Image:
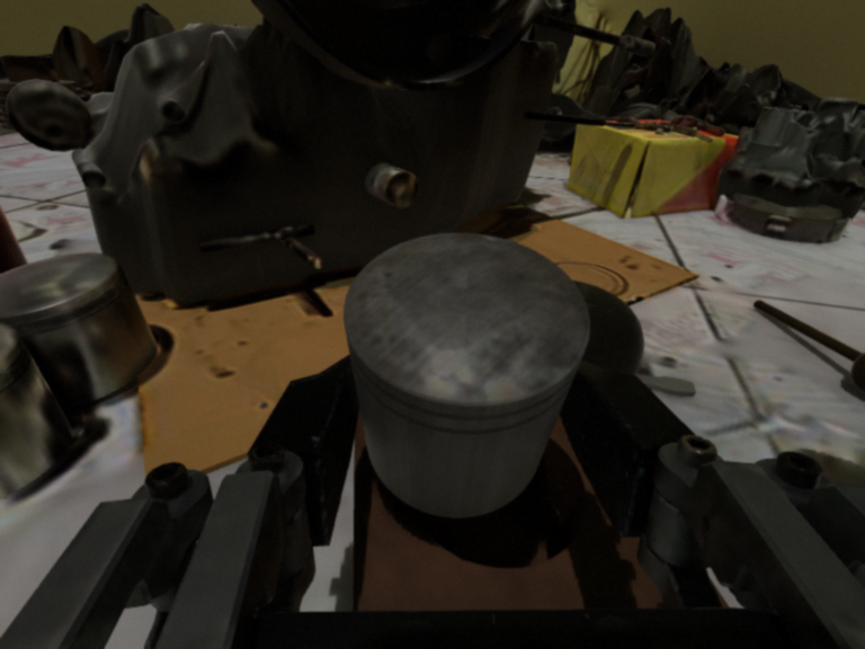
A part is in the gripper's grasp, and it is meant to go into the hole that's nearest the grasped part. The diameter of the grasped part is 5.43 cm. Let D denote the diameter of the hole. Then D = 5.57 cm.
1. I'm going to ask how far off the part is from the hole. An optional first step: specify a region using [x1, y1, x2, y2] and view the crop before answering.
[250, 169, 730, 649]
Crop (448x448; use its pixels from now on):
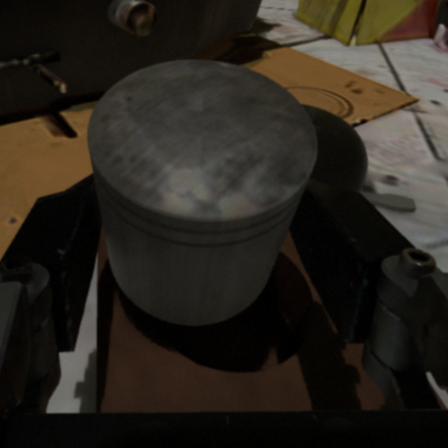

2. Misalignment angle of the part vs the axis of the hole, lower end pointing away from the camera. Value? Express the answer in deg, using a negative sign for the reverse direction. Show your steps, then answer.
Lower end at [190, 242]
50 mm back along its center line: [200, 135]
If it were straight, that would be at [201, 107]
The difference has a component of 22.6 px closer to the camera
At about 1.89 px/mm, that's 22.6 / 1.89 = 12.0 mm
Its tail end leans asin(12.0 / 50) = 14° that way, so its lower end points farther from the camera
Answer: 14

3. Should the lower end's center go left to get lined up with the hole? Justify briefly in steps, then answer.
Lower end at [190, 242], hole at [227, 288]
Gap along the axis ≈ 12.3 mm
Pushed straight in, it lands at [188, 267]
Its miss has a component of 41.5 px left
Scale that way ≈ 2.97 px/mm
Offset = 41.5 / 2.97 = 14.0 mm
Answer: No

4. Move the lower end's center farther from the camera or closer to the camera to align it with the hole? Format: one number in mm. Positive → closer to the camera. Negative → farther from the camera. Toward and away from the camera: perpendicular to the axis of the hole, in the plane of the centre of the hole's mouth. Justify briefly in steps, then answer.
Lower end at [190, 242], hole at [227, 288]
Gap along the axis ≈ 12.3 mm
Pushed straight in, it lands at [188, 267]
Its miss has a component of 14.5 px farther from the camera
Scale that way ≈ 2.34 px/mm
Offset = 14.5 / 2.34 = 6.2 mm
Answer: 6.2

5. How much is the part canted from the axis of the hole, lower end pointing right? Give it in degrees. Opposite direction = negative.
-1

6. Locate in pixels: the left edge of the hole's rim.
[144, 275]

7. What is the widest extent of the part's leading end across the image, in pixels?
164

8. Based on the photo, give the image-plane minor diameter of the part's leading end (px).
145

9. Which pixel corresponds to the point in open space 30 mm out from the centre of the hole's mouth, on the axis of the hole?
[238, 221]

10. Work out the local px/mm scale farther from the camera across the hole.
2.5
